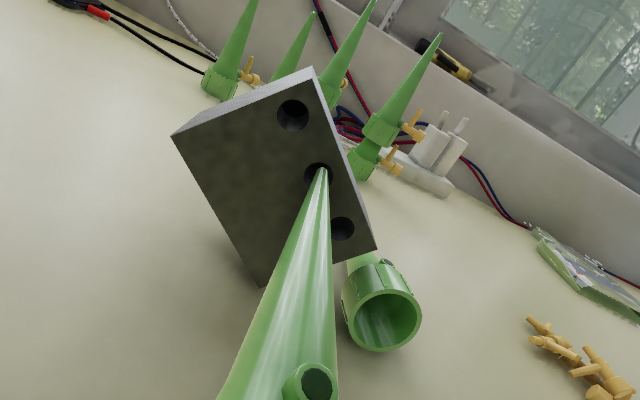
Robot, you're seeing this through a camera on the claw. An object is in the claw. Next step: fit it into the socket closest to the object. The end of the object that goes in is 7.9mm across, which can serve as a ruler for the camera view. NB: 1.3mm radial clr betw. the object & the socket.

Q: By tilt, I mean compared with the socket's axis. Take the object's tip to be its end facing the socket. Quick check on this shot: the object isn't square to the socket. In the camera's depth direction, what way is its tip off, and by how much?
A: Toward the camera, 9°

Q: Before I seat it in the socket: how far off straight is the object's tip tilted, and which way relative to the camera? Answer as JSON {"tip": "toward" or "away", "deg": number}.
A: {"tip": "toward", "deg": 9}

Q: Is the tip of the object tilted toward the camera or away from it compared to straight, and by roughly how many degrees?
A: Toward the camera, 9°

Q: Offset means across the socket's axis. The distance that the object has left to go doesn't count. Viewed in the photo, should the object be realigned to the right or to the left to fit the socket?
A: Left

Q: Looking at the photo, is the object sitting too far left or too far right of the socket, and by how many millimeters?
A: Too far right, 1.5 mm

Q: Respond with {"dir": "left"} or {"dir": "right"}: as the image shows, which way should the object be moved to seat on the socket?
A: {"dir": "left"}

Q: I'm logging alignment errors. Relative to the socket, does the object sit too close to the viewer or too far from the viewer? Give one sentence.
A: It sits too close to the viewer.

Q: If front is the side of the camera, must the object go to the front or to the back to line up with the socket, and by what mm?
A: To the back, 2.9 mm.

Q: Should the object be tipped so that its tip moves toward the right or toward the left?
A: Its tip should move toward the left.

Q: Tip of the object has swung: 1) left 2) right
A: 2

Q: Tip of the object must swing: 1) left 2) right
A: 1
